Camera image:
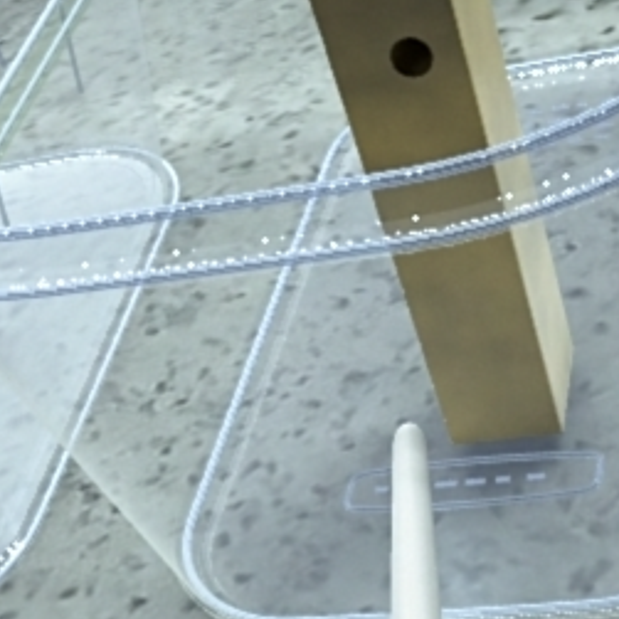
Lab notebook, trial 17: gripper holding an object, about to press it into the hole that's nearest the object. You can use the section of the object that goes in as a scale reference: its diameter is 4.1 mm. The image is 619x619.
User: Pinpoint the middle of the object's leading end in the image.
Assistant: (409, 430)

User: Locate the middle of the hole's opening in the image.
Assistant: (411, 57)

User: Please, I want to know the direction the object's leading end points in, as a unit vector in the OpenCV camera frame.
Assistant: [-0.03, -0.65, 0.76]

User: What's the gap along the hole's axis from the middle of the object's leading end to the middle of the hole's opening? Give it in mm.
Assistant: 61.9 mm

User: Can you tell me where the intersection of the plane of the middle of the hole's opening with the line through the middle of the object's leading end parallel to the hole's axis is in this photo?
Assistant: (474, 125)

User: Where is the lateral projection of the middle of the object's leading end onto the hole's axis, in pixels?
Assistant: (328, 358)

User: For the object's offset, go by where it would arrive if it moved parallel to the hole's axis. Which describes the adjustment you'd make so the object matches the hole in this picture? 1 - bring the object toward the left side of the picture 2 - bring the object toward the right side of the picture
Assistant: 1

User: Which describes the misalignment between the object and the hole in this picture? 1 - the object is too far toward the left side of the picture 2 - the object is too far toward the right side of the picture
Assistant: 2

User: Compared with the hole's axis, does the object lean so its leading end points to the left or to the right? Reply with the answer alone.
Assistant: Left

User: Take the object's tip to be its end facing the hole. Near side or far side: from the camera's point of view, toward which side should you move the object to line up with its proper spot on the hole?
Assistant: Near side

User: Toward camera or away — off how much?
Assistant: 7.1 mm away from the camera.

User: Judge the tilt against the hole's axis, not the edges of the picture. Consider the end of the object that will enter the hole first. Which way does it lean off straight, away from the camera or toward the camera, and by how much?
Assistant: Away from the camera, 11°

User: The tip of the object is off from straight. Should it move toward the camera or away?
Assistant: toward
